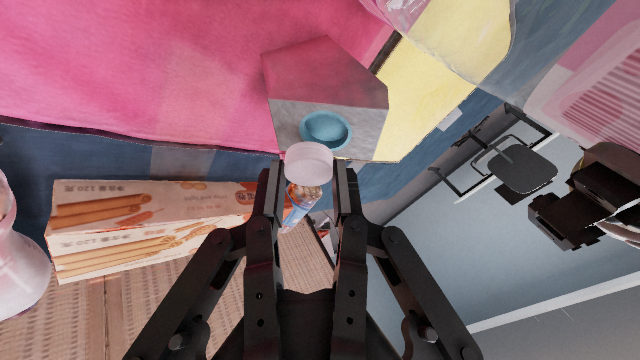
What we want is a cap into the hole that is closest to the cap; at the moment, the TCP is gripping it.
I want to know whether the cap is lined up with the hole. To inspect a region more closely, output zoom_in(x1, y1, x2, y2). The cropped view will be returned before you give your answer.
zoom_in(260, 80, 370, 190)
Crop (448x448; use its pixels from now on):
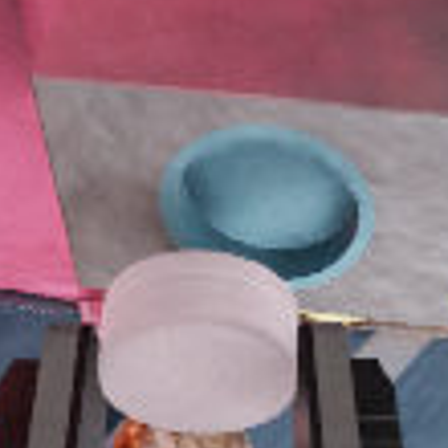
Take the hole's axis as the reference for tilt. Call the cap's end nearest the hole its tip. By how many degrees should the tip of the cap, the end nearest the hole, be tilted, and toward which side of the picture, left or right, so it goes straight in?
8° to the right
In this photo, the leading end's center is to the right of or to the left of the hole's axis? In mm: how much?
left, 7 mm
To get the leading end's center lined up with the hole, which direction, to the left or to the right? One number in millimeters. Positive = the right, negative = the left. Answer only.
+7
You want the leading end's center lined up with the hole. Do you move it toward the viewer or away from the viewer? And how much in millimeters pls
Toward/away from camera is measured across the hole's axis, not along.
toward, 3 mm
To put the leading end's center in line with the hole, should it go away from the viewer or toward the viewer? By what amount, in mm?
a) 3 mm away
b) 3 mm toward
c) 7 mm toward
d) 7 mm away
b
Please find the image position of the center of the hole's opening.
(265, 216)
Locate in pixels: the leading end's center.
(201, 313)
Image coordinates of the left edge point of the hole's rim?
(173, 195)
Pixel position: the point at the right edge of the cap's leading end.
(296, 322)
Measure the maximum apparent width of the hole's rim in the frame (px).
187 px
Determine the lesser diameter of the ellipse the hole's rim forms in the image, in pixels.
140 px
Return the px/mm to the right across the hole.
5.5
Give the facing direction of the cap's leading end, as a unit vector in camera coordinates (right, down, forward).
[0.01, -0.87, 0.50]
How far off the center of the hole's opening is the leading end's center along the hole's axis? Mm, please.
23 mm
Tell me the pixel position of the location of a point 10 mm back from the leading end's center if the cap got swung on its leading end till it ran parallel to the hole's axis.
(190, 360)
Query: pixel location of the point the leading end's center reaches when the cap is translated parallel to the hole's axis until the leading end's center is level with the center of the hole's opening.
(223, 218)
